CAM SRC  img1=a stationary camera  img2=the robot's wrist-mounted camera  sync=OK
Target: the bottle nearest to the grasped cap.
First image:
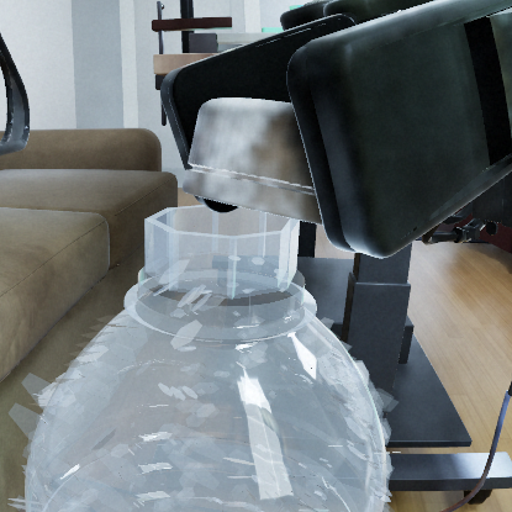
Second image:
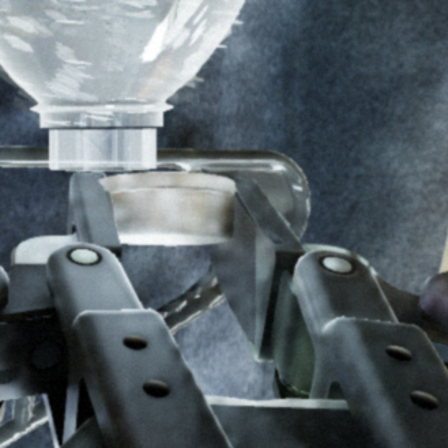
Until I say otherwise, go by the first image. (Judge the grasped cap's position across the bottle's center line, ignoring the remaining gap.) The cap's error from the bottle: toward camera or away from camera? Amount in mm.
Toward camera, 9 mm.
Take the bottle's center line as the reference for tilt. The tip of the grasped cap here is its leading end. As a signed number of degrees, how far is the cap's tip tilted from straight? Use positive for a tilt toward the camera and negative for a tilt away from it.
+9°
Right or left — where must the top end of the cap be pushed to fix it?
It must be pushed to the left.
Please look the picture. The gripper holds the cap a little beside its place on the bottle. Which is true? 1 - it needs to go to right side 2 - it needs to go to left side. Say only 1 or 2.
2
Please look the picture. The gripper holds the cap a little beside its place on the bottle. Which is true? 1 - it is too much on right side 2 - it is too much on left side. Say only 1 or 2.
1
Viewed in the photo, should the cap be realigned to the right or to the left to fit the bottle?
Left
